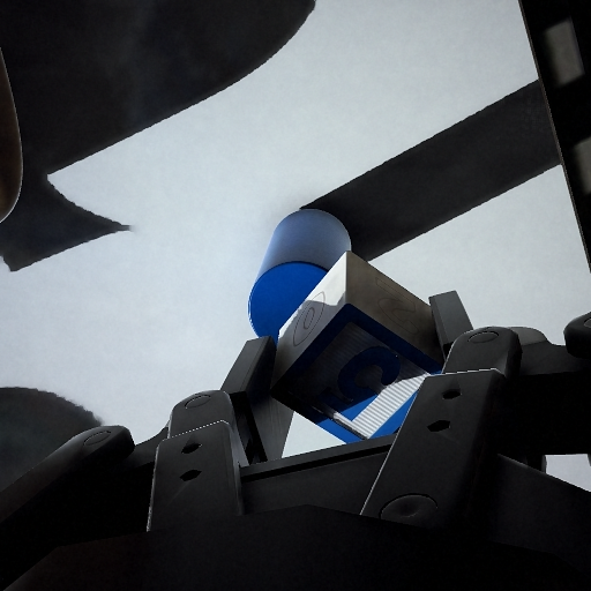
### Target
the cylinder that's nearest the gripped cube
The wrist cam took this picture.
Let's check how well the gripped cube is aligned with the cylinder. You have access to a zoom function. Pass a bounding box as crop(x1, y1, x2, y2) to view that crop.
crop(210, 140, 550, 480)
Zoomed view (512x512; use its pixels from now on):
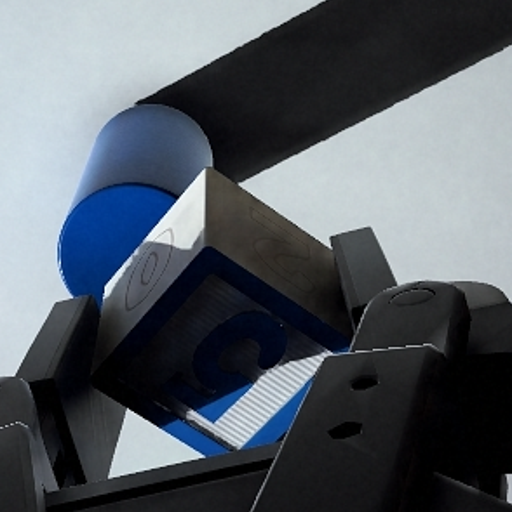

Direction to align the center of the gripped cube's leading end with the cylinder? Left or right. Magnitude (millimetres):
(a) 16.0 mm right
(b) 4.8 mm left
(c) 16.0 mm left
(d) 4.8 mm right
c

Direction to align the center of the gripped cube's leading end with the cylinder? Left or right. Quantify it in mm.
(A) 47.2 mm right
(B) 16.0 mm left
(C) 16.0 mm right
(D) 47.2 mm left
B

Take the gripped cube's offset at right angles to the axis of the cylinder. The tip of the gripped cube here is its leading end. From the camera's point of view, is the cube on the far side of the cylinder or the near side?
The near side

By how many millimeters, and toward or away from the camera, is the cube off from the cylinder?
4.5 mm toward the camera.

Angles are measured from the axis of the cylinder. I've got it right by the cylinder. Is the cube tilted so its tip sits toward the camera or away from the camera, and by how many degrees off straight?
Tip toward the camera, 5°
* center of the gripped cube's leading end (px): (222, 273)
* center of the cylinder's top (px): (134, 258)
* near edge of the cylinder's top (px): (138, 183)
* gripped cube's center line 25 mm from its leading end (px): (225, 350)
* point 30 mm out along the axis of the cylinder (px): (122, 327)
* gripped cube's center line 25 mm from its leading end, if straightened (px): (224, 337)
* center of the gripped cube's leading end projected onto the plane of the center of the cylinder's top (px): (221, 242)
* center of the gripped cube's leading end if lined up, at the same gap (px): (128, 290)
